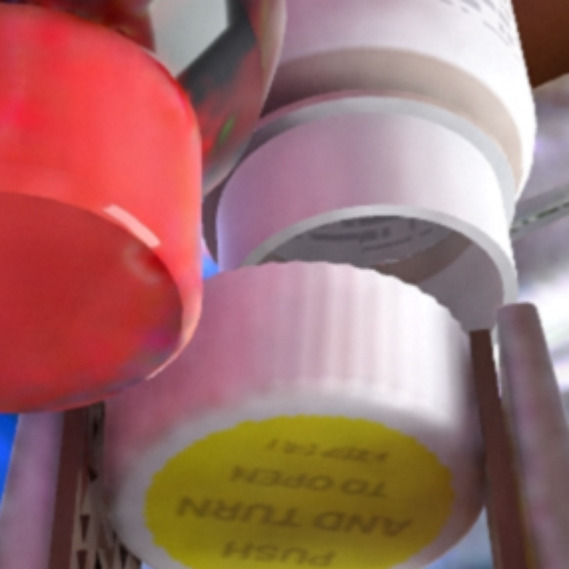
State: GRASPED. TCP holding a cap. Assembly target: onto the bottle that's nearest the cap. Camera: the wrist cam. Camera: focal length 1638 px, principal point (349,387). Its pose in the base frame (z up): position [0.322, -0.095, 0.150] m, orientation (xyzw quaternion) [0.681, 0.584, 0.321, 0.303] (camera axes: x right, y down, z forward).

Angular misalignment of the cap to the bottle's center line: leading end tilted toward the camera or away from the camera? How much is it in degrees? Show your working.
Leading end at (292,385)
10 mm back along its center line: (297,466)
If it were straight, that would be at (298,466)
The difference has a component of 0.4 px toward the camera
At about 5.88 px/mm, that's 0.4 / 5.88 = 0.1 mm
Its rear end leans asin(0.1 / 10) = 1° that way, so its leading end points away from the camera
Answer: away, 1°

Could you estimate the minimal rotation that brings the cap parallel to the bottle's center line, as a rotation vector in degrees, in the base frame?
[-1, 0, 0]

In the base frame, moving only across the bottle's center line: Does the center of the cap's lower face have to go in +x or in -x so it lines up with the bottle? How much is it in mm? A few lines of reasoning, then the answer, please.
Move right ≈ 8.8 mm, along [0.06, 1.00, 0.00]
Move away from the camera ≈ -1.4 mm, along [1.00, -0.06, 0.00]
x: 8.8 × 0.06 + -1.4 × 1.0 = -0.9 mm
Answer: -x, 0.9 mm

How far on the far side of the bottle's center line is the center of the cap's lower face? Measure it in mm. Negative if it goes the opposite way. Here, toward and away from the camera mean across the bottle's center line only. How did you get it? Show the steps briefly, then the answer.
Leading end at (292,385), bottle at (370,309)
Gap along the axis ≈ 7.9 mm
Pushed straight on, it lands at (287,326)
Its miss has a component of 8.5 px away from the camera
Scale that way ≈ 6.18 px/mm
Offset = 8.5 / 6.18 = 1.4 mm
Answer: 1.4

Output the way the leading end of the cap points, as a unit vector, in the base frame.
[0.01, 0.01, -1.00]

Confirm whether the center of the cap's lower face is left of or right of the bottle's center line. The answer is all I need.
left

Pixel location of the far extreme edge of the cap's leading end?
(305,489)

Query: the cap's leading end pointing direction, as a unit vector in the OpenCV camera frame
[-0.07, -0.79, 0.62]

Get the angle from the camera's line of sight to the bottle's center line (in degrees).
50°
